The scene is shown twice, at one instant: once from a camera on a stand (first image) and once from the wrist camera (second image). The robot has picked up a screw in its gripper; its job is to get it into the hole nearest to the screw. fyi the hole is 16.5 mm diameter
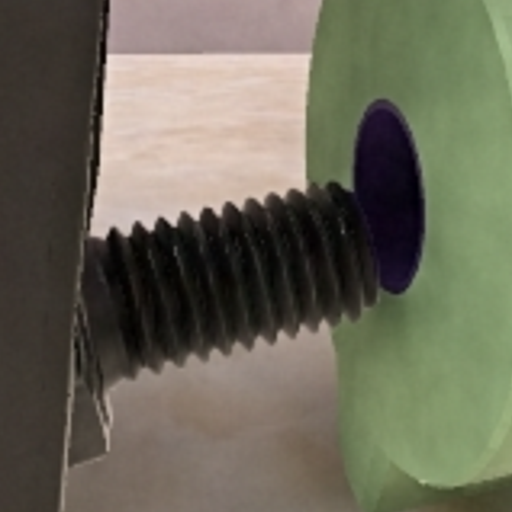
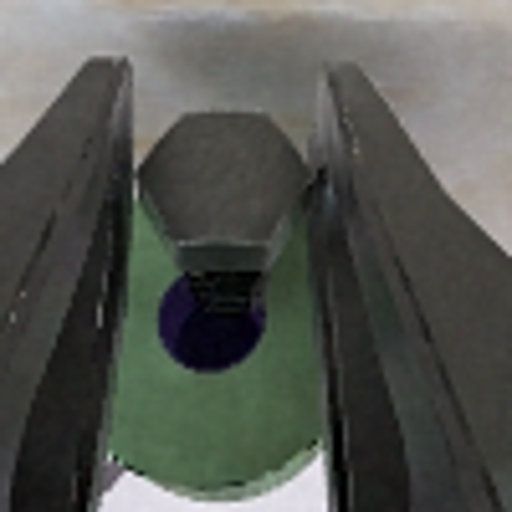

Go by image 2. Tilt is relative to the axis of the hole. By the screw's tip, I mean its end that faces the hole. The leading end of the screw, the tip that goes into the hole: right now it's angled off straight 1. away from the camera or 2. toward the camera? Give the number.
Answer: 2

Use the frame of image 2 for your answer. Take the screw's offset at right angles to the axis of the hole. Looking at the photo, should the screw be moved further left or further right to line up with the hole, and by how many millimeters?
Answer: Further left, 4.4 mm

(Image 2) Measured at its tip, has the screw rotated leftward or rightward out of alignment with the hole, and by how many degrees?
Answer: Leftward, 3.2°

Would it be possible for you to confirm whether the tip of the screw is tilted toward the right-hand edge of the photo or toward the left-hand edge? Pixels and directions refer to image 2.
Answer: It is tilted toward the left-hand edge.

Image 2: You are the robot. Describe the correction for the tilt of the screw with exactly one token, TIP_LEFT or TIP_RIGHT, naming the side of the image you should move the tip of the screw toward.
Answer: TIP_RIGHT

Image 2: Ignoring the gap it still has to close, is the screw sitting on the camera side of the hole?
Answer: No
